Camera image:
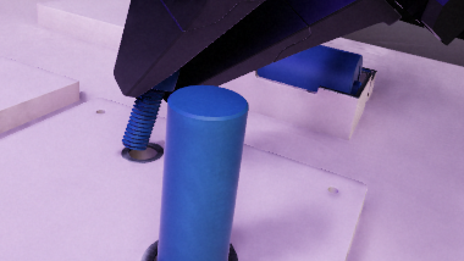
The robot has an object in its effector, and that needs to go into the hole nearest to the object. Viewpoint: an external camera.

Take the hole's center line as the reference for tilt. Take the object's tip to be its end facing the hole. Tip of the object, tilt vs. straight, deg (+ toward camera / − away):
11.1°
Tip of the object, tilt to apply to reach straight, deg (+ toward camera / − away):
-11.1°
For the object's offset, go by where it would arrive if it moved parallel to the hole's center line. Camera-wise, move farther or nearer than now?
Farther
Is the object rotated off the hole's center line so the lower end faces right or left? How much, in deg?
left, 14.4 degrees
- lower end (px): [134, 145]
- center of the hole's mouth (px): [143, 152]
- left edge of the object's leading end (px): [120, 142]
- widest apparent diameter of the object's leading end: 27 px
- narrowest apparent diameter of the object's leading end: 9 px
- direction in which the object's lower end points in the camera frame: [-0.33, 0.94, 0.07]
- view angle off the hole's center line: 58.4 degrees
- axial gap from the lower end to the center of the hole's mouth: 3.3 mm
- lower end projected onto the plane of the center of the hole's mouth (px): [133, 154]
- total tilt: 18.1 degrees
